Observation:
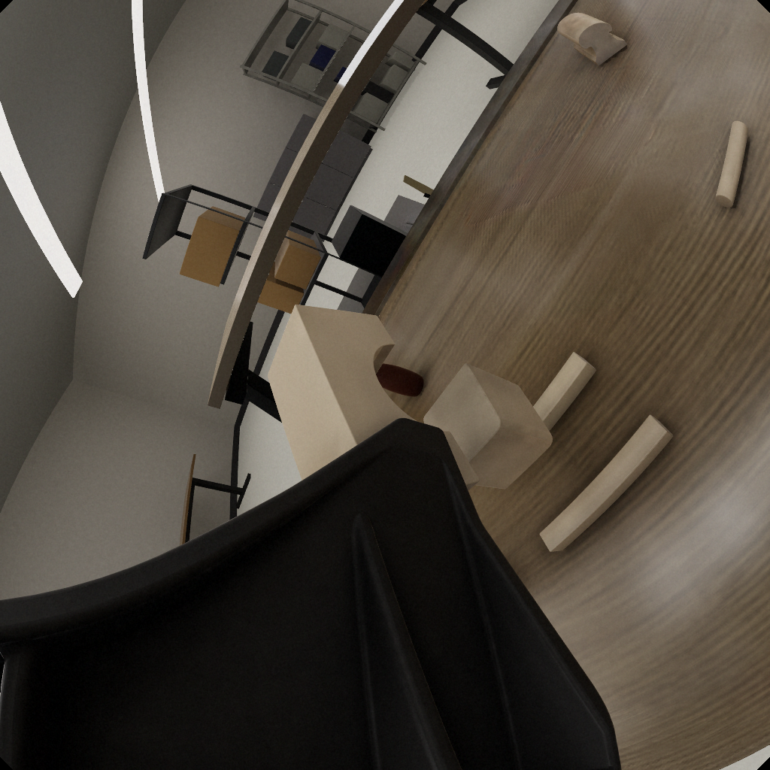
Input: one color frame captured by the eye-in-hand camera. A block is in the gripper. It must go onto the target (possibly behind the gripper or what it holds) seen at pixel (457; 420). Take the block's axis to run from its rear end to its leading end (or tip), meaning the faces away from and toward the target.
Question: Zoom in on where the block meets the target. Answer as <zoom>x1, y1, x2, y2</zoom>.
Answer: <zoom>260, 260, 550, 550</zoom>
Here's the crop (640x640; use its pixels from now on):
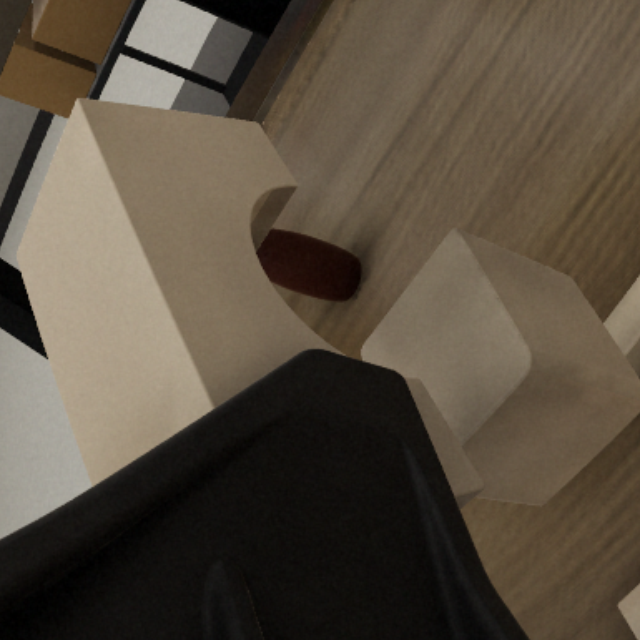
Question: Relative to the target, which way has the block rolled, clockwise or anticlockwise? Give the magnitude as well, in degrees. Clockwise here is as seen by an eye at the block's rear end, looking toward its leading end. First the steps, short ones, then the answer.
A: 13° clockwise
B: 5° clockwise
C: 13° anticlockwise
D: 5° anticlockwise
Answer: Across its leading end, its midline runs from (217, 193) to (412, 550)
Matched to the target, that would run from (210, 206) to (424, 539)
So it's rolled about 5° clockwise
Answer: B
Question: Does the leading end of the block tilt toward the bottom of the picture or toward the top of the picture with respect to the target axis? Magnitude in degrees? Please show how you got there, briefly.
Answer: Leading end at (302, 350)
20 mm back along its center line: (174, 357)
If it were straight, that would be at (168, 314)
The difference has a component of 39.3 px toward the bottom of the picture
At about 8.21 px/mm, that's 39.3 / 8.21 = 4.8 mm
Its rear end leans asin(4.8 / 20) = 14° that way, so its leading end points toward the top of the picture
Answer: up, 14°
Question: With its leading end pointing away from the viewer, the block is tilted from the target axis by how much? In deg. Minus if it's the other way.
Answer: 10
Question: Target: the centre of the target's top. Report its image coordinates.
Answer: (435, 355)
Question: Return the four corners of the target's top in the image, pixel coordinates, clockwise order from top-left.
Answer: (453, 224), (537, 363), (412, 493), (355, 348)
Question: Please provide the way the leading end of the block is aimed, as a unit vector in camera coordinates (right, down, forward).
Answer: [0.79, 0.01, 0.62]
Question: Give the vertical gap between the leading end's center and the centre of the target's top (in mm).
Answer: 22.8 mm
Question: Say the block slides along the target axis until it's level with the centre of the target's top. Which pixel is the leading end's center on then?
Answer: (428, 383)
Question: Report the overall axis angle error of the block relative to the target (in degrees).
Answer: 17°
